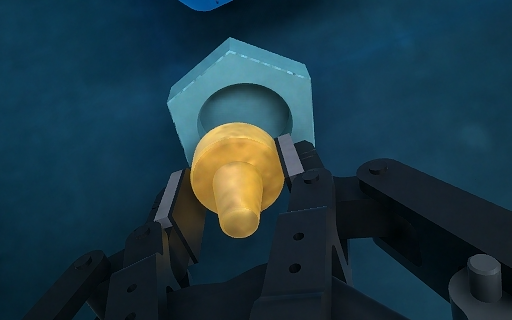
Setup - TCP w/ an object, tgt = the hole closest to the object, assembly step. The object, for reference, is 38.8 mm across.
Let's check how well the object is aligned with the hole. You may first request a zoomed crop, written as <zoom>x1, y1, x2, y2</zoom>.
<zoom>150, 10, 420, 280</zoom>
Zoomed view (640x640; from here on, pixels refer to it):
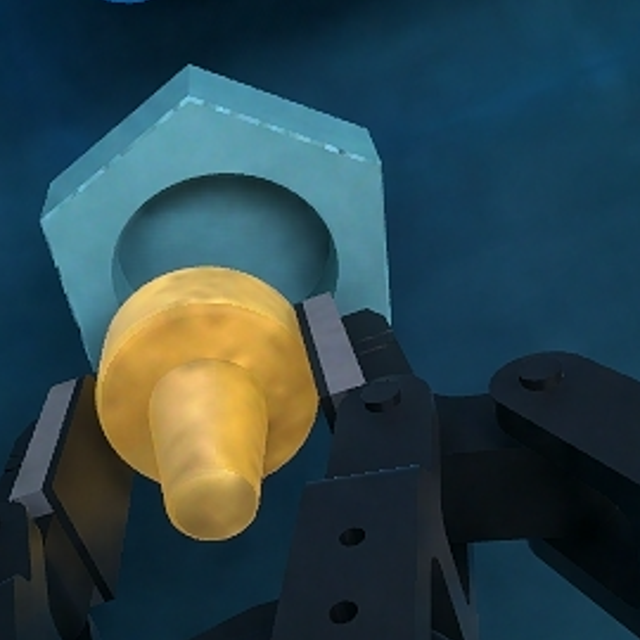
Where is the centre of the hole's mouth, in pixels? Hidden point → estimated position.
[225, 277]
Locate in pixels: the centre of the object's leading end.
[206, 358]
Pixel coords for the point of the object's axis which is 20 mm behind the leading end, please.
[208, 414]
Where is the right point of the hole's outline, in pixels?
[338, 273]
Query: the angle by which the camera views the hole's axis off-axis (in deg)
33
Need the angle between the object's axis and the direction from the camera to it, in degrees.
29
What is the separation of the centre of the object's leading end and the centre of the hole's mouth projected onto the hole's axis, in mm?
5
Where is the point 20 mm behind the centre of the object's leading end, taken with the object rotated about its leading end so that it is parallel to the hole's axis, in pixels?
[208, 430]
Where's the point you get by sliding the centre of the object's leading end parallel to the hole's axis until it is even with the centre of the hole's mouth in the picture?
[206, 341]
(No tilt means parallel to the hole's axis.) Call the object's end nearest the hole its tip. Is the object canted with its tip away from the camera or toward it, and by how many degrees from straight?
Tip away from the camera, 9°
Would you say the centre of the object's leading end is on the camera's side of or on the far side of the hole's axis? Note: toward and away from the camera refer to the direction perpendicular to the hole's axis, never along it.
far side
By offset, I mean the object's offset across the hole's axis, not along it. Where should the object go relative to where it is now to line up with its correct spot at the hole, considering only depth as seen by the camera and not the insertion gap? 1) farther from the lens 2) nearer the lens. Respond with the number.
2
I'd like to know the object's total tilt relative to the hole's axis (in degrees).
9
